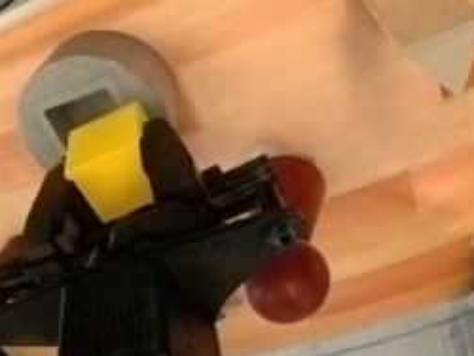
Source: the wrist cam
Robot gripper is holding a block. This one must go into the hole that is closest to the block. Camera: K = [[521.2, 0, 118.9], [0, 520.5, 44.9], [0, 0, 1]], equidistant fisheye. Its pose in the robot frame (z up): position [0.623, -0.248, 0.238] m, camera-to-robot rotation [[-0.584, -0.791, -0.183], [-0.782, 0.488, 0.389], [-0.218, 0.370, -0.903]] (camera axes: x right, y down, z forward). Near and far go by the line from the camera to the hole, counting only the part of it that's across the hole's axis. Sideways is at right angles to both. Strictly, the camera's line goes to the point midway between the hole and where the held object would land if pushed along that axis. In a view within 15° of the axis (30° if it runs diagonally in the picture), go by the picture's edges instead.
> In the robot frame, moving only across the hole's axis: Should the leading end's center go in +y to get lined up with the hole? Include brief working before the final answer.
Move right ≈ -12.7 mm, along [-0.85, -0.53, 0.00]
Move away from the camera ≈ 3.3 mm, along [-0.53, 0.85, 0.00]
y: -12.7 × -0.53 + 3.3 × 0.85 = 9.5 mm
So: yes
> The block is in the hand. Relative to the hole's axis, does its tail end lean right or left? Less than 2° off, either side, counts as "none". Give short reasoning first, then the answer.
Leading end at [120, 144]
20 mm back along its center line: [121, 174]
If it were straight, that would be at [108, 174]
The difference has a component of 11.5 px right
At about 2.8 px/mm, that's 11.5 / 2.8 = 4.1 mm
Its tail end leans asin(4.1 / 20) = 12° that way, so its leading end points left
So: right
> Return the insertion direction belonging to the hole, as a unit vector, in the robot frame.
[0.00, 0.00, -1.00]
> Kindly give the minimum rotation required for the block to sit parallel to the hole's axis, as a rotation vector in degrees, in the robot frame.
[-11, 7, 0]
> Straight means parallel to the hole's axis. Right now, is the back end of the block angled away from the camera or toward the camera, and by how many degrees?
Toward the camera, 6 degrees
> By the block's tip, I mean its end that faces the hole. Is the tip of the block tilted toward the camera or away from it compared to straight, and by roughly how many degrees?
Away from the camera, 6°
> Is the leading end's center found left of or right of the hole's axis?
right
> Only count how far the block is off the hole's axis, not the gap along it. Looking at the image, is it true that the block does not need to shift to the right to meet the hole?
Yes
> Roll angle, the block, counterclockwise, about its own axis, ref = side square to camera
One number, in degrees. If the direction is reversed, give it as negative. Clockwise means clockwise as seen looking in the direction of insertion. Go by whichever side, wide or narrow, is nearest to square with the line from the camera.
+26
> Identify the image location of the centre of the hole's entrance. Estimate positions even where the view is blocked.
[91, 130]
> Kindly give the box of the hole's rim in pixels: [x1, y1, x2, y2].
[42, 87, 141, 169]
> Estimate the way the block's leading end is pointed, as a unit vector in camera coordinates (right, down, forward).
[-0.01, -0.36, 0.93]
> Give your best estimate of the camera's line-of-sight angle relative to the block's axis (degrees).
32
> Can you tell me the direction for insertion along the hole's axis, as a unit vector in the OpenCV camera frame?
[0.22, -0.37, 0.90]
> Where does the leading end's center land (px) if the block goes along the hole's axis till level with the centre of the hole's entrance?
[123, 137]
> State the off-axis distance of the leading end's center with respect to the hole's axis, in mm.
13.1
